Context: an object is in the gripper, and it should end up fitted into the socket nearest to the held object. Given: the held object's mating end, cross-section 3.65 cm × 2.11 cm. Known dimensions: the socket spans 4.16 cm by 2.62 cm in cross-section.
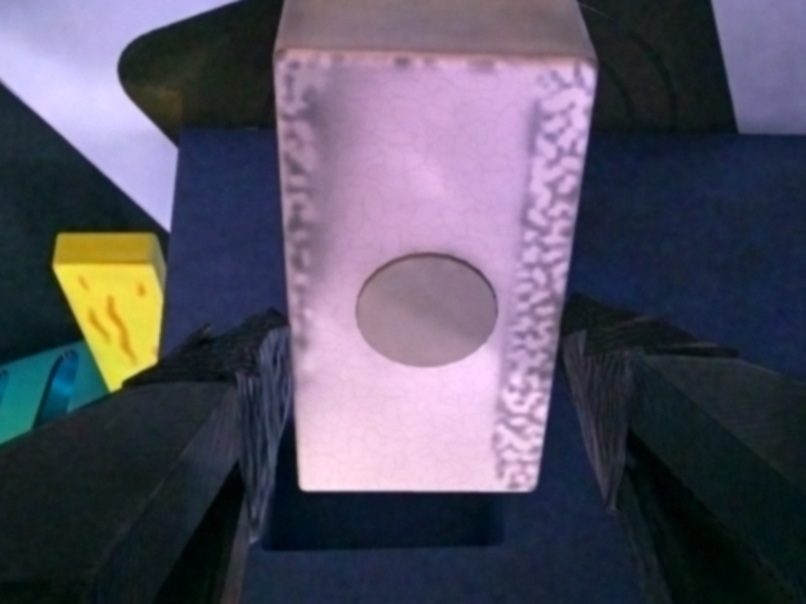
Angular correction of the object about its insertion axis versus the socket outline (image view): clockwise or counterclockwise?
counterclockwise
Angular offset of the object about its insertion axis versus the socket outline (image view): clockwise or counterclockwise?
clockwise
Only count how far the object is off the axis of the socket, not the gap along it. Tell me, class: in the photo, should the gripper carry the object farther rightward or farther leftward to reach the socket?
It should carry it farther leftward.
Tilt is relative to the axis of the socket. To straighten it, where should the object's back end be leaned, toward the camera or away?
It should be leaned toward the camera.
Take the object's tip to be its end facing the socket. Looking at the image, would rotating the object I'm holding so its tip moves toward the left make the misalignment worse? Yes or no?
No
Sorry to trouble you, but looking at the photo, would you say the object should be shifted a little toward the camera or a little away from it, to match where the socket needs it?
away
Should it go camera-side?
No.
